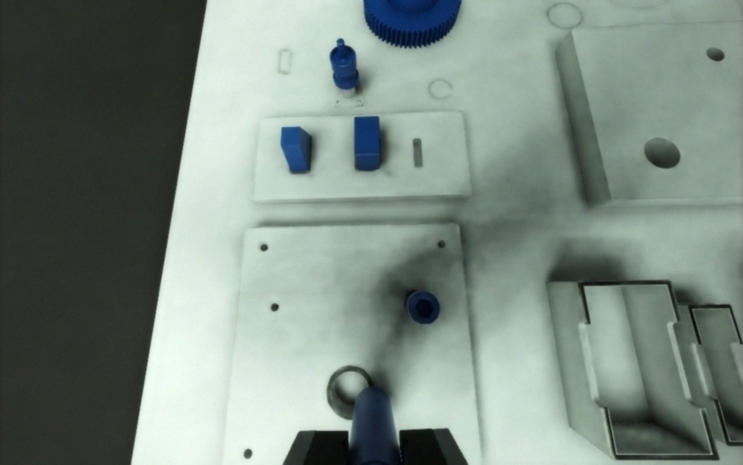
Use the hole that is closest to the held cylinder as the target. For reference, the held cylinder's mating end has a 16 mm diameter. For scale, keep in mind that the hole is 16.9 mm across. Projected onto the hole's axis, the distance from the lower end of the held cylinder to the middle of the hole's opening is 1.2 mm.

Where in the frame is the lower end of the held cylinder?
(372, 406)

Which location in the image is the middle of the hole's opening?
(350, 392)

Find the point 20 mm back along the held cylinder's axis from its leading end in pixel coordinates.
(373, 432)

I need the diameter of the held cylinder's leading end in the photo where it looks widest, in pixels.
42

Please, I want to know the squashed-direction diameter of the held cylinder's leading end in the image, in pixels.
36

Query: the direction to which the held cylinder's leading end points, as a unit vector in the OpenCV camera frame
[0.00, 0.24, 0.97]

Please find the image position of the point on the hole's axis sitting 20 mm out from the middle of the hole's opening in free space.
(344, 417)

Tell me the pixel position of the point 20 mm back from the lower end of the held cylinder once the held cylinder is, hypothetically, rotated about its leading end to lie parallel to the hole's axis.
(371, 435)

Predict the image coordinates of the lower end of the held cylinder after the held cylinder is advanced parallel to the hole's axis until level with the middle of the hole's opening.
(372, 405)

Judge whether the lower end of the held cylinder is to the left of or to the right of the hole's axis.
right

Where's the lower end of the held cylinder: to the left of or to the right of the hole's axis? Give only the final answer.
right

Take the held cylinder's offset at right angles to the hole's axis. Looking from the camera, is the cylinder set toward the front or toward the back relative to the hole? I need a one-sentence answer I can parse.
It is set toward the back.

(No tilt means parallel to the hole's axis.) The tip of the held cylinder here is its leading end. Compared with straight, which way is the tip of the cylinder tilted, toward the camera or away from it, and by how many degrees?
Away from the camera, 2.4°

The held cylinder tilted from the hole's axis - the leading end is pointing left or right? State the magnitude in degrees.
1.4° left
